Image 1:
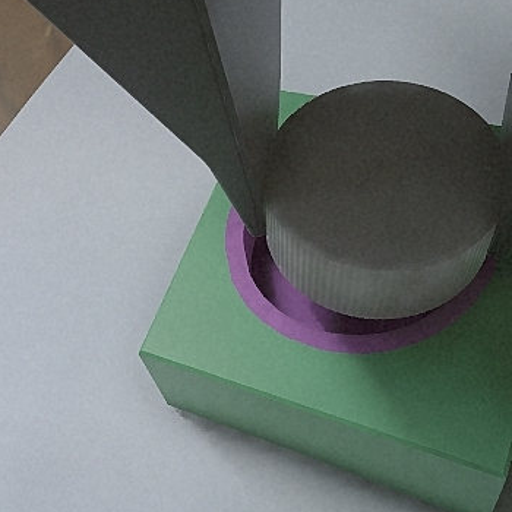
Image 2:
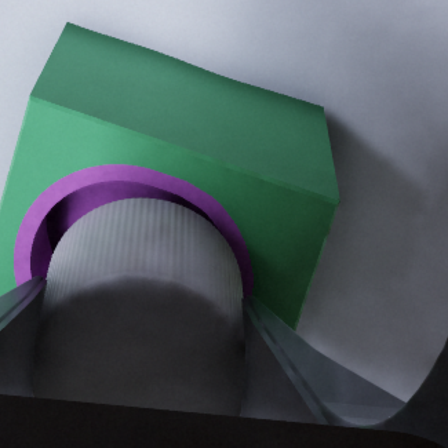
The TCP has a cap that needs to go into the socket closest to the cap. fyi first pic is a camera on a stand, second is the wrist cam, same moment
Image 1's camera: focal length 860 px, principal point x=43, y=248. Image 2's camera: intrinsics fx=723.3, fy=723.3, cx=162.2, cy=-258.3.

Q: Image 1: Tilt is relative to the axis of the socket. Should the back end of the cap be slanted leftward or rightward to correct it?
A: It should be slanted leftward.

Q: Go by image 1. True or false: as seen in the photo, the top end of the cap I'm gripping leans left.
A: False

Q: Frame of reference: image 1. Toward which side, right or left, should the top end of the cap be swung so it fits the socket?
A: left

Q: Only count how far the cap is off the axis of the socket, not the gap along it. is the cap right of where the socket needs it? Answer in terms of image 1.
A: yes

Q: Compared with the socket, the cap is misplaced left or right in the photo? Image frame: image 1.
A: Right
